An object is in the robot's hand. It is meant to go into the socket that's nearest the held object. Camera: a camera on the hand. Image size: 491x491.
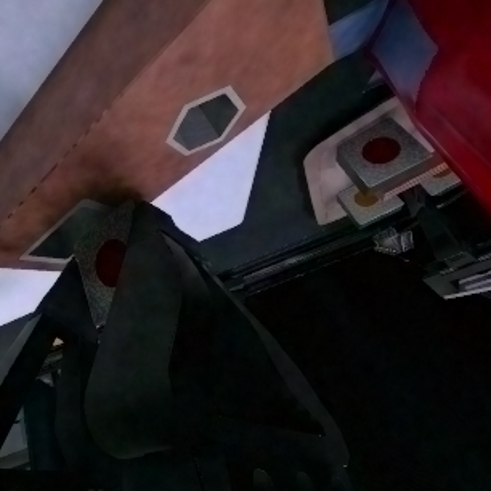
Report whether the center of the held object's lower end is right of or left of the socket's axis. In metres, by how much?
right, 0.019 m
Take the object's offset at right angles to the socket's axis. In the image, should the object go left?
Yes
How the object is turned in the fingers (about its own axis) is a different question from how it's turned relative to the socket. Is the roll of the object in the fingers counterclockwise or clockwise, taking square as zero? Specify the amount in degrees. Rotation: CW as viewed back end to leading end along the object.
clockwise, 3 degrees
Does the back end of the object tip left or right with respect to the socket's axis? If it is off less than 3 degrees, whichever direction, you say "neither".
neither
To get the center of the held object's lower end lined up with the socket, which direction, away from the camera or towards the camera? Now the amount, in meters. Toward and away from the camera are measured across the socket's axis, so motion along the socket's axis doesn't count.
away, 0.002 m
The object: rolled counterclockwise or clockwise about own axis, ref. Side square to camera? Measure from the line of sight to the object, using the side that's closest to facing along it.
counterclockwise
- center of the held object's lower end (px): (114, 225)
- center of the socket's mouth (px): (73, 236)
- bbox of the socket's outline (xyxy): [26, 205, 120, 259]
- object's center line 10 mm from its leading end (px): (122, 245)
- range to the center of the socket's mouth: 13.5 cm
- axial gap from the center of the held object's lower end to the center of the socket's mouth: 0.002 m
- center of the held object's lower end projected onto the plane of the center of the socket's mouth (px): (113, 221)
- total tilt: 2 degrees
